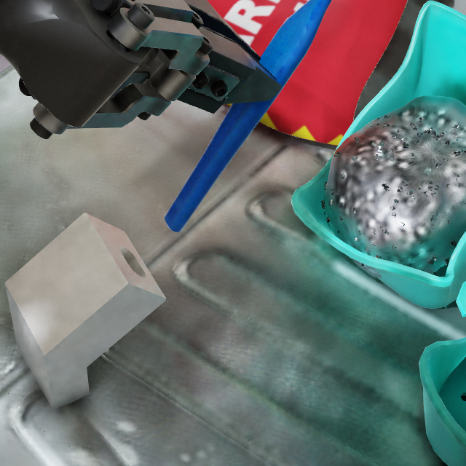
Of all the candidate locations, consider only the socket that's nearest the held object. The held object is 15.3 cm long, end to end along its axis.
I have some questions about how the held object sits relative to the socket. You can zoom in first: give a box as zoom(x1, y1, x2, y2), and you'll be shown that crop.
zoom(100, 140, 270, 310)
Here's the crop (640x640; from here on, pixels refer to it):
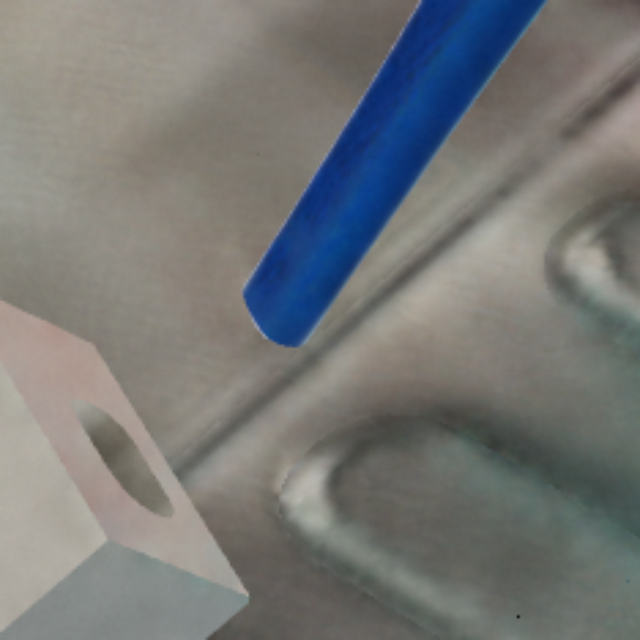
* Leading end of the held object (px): (268, 324)
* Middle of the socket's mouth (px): (123, 458)
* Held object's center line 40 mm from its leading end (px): (448, 45)
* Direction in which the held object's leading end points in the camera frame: [-0.46, 0.67, 0.58]
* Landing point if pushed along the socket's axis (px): (118, 454)
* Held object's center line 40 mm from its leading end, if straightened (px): (563, 70)
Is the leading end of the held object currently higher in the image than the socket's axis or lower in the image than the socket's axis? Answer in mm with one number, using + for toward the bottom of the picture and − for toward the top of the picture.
-0.6
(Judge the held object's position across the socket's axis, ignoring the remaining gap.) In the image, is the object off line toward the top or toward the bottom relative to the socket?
Toward the top
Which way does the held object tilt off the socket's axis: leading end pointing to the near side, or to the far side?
Far side
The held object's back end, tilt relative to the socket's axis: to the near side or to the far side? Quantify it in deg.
Near side, 24°
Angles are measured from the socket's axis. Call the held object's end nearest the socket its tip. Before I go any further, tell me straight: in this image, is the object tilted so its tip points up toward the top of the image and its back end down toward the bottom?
No
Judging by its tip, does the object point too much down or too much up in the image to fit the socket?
down
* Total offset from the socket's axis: 0.7 mm
